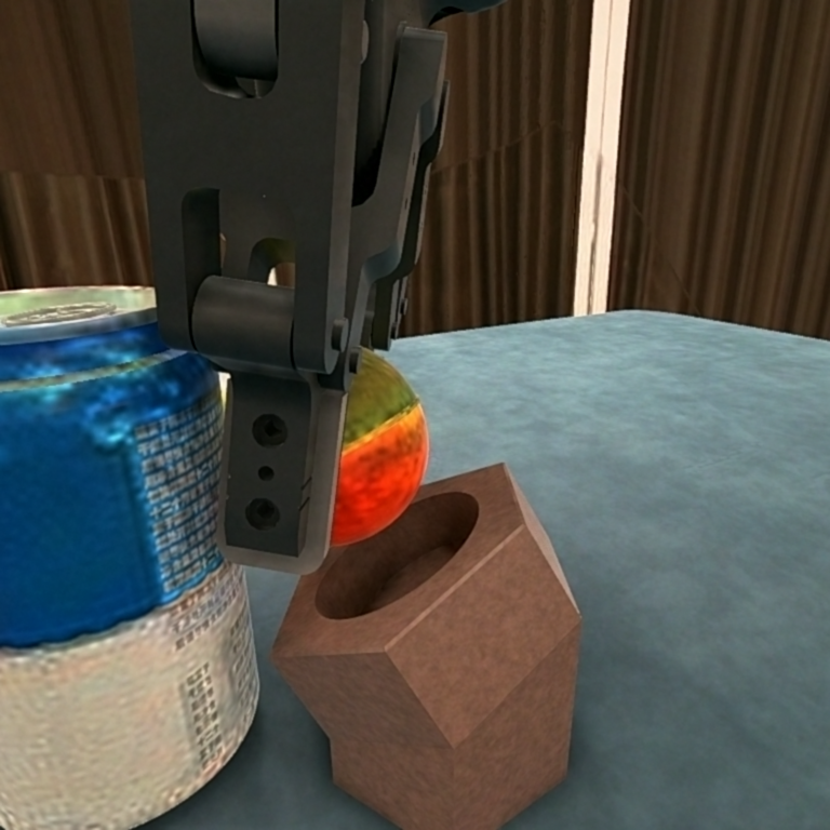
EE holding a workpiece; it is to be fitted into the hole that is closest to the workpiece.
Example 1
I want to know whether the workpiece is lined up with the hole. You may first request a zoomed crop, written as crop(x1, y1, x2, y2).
crop(200, 390, 570, 760)
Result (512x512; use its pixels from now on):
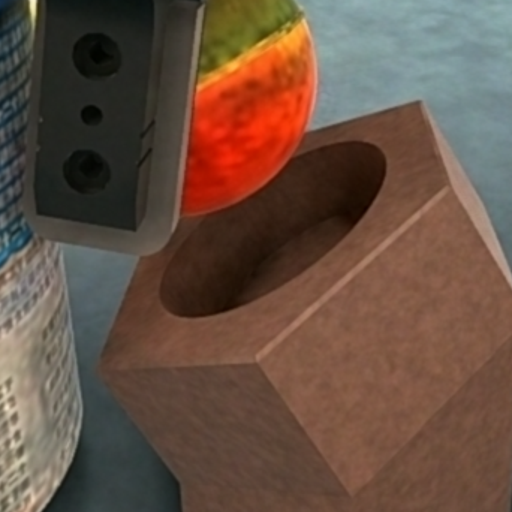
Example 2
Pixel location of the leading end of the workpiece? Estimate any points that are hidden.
[240, 192]
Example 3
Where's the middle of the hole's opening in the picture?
[271, 220]
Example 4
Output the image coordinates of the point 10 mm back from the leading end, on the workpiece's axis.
[215, 144]
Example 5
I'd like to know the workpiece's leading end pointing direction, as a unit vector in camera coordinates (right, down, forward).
[0.44, 0.88, 0.15]
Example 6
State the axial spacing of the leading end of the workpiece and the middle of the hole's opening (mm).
5
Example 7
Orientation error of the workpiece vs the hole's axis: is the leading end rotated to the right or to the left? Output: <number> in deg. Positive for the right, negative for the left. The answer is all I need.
-5
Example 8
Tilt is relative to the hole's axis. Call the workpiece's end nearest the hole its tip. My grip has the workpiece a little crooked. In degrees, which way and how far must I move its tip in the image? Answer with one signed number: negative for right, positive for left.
-5°
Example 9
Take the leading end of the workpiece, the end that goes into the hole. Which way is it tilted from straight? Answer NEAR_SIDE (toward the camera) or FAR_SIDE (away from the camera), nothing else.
NEAR_SIDE
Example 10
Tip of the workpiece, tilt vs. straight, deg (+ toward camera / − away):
3°
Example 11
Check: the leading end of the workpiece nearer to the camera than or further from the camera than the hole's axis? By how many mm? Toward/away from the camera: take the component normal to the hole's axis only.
6 mm further
